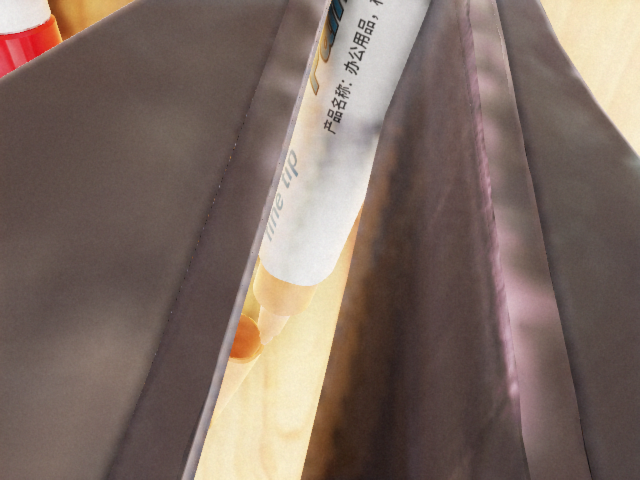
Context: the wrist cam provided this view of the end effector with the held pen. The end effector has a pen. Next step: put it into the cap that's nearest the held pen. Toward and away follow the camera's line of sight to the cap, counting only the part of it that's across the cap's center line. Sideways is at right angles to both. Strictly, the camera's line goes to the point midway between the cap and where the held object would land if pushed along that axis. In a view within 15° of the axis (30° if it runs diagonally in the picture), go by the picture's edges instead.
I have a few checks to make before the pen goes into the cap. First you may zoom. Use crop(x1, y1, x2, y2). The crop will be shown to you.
crop(100, 190, 370, 460)
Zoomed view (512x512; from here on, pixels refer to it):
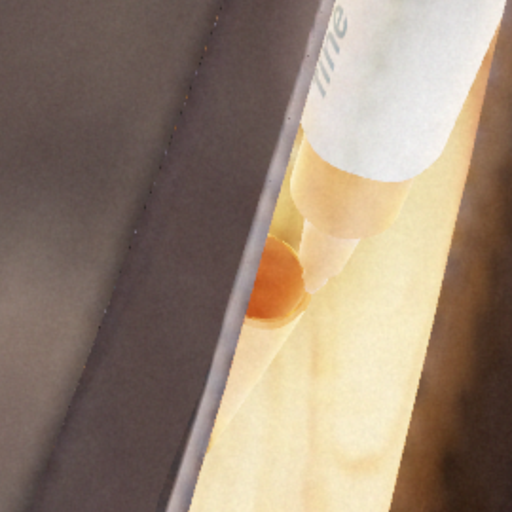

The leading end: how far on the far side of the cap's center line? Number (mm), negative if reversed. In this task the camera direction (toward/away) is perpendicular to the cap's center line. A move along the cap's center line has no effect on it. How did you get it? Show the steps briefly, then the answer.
Leading end at (310, 289), cap at (254, 273)
Gap along the axis ≈ 4.7 mm
Pushed straight in, it lands at (292, 316)
Its miss has a component of 16.8 px closer to the camera
Scale that way ≈ 7.63 px/mm
Offset = 16.8 / 7.63 = 2.2 mm
Answer: -2.2

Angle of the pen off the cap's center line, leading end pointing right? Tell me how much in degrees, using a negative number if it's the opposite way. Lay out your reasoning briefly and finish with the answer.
Leading end at (310, 289)
30 mm back along its center line: (389, 76)
If it were straight, that would be at (446, 78)
The difference has a component of 50.3 px left
At about 12.28 px/mm, that's 50.3 / 12.28 = 4.1 mm
Its back end leans asin(4.1 / 30) = 8° that way, so its leading end points right
Answer: 8

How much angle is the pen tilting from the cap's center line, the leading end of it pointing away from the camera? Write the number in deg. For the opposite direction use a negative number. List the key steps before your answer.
If it were straight, the pen would be seen about 43° from end-on
It's seen about 37° from end-on
Its back end leans 43 - 37 = 6° closer to the camera, so its leading end points farther from the camera
Answer: 6

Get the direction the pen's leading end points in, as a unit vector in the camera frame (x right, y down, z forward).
[-0.27, 0.68, 0.69]
